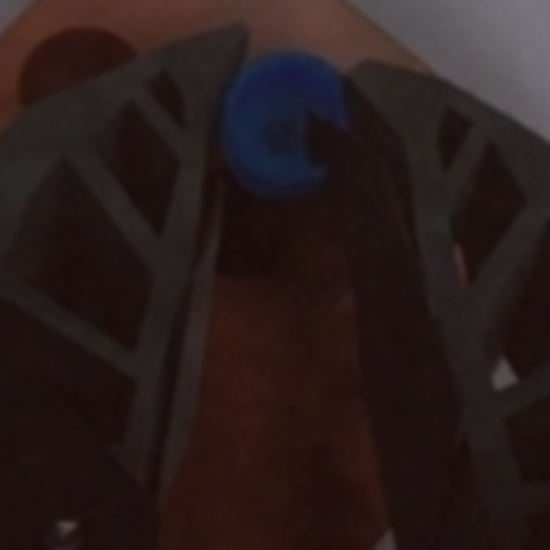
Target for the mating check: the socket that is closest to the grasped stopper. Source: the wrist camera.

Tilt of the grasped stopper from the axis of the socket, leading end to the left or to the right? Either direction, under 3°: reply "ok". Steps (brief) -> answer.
Leading end at [271, 156]
10 mm back along its center line: [281, 136]
If it were straight, that would be at [281, 137]
The difference has a component of 0.5 px to the right
At about 7.9 px/mm, that's 0.5 / 7.9 = 0.1 mm
Its top leans asin(0.1 / 10) = 1° that way, so its leading end points to the left
Answer: ok
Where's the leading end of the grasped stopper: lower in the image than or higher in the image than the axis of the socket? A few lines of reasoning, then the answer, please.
Leading end at [271, 156], socket at [237, 212]
Gap along the axis ≈ 2.3 mm
Pushed straight in, it lands at [269, 160]
Its miss has a component of 52.9 px toward the top of the picture
Scale that way ≈ 7.31 px/mm
Offset = 52.9 / 7.31 = 7.2 mm
Answer: higher
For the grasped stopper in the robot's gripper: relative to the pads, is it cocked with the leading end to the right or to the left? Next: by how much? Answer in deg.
left, 2°
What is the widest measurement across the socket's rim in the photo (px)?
130 px
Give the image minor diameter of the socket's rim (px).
127 px
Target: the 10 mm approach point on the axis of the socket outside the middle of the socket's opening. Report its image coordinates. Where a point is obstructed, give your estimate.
[244, 196]
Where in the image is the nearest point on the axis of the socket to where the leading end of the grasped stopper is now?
[238, 208]
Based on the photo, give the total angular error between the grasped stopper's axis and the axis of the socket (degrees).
1°
